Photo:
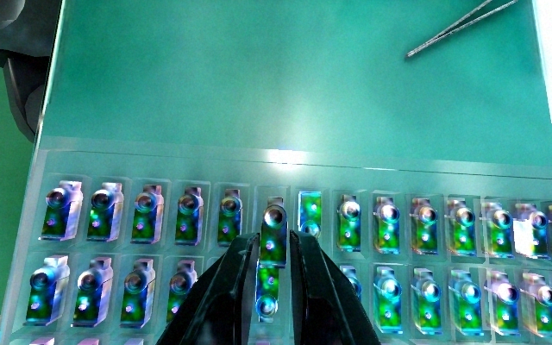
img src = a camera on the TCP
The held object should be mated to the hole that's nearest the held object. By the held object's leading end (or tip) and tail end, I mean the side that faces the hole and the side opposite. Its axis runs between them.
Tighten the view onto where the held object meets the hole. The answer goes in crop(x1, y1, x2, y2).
crop(190, 170, 330, 310)
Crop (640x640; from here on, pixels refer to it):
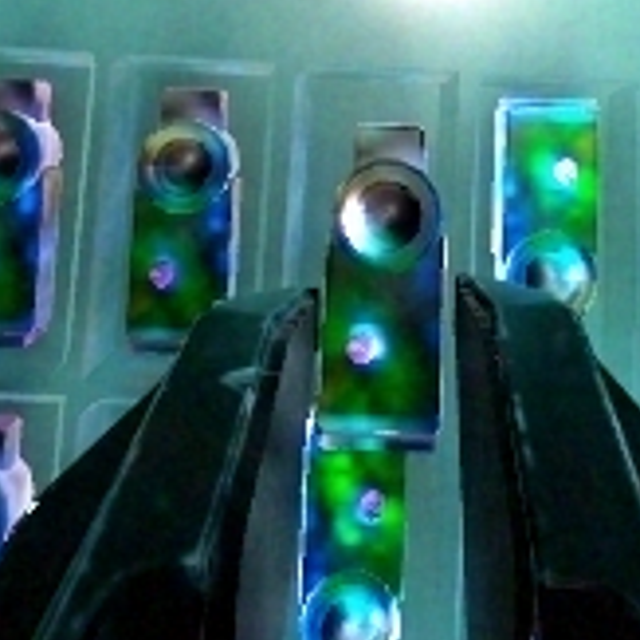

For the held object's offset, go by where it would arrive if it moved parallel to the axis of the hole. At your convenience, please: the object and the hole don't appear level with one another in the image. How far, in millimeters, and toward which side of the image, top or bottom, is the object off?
Toward the bottom, 3.8 mm

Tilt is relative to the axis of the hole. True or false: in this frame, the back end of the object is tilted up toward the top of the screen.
True

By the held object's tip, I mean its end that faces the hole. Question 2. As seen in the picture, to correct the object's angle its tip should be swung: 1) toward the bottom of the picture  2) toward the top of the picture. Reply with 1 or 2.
2

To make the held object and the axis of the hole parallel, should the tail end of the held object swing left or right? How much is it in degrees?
3° right

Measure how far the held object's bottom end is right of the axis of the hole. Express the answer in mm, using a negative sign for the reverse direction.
1.5

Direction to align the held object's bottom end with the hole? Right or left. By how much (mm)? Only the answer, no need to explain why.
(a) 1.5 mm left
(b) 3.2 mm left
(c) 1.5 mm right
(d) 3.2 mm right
a
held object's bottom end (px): (385, 274)
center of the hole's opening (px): (369, 226)
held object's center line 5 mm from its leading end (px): (384, 277)

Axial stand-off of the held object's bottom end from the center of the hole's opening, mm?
Can't tell exactly when looking along the axis: about 4 to 16 mm. A side view would help.
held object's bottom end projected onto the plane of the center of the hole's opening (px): (381, 257)
